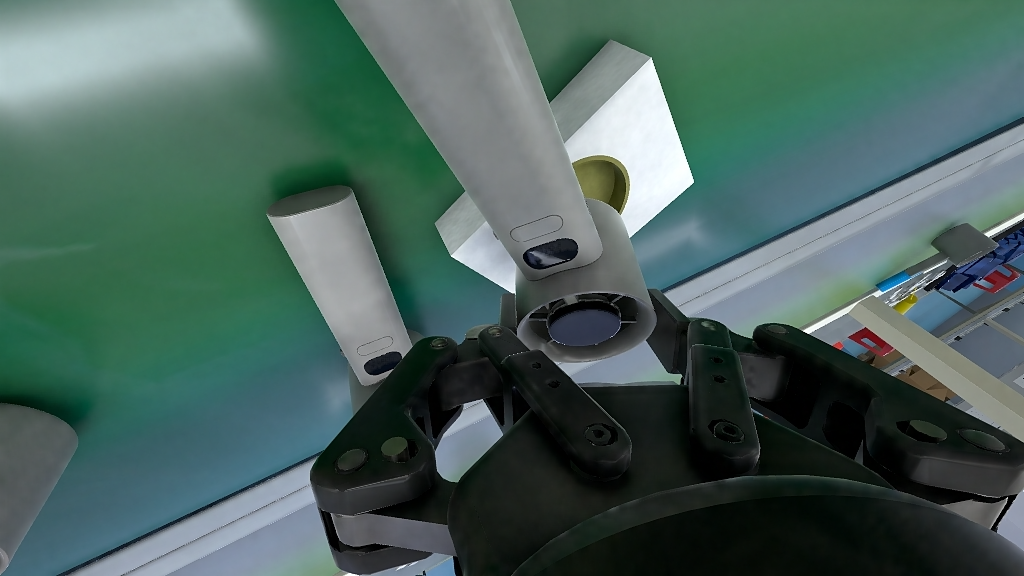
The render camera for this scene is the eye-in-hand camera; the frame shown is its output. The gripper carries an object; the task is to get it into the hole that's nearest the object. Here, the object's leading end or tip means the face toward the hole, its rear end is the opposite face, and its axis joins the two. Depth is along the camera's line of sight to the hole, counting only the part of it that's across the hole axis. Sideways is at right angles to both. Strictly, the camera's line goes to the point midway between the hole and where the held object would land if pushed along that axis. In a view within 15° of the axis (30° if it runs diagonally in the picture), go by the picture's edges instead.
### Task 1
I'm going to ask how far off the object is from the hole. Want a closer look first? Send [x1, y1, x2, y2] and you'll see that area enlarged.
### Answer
[450, 90, 730, 370]
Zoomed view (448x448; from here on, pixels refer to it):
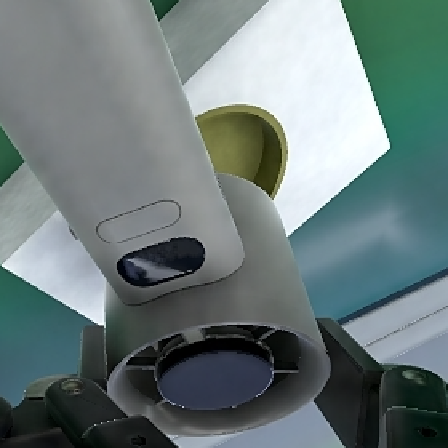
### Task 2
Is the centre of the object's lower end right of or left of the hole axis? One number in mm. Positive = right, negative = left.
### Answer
-14
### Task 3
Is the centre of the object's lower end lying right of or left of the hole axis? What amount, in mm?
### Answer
14 mm left
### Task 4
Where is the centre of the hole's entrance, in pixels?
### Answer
(207, 194)
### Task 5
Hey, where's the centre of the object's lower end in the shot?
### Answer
(190, 239)
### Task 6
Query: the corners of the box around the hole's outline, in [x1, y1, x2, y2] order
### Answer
[130, 111, 281, 262]
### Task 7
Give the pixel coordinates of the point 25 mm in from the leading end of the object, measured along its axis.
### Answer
(201, 301)
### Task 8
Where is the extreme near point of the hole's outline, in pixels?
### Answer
(166, 144)
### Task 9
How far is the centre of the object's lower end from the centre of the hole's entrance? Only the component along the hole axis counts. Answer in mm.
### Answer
15 mm
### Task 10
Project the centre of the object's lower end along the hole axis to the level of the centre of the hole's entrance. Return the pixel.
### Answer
(168, 213)
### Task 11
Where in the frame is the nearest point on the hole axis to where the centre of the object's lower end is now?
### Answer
(232, 219)
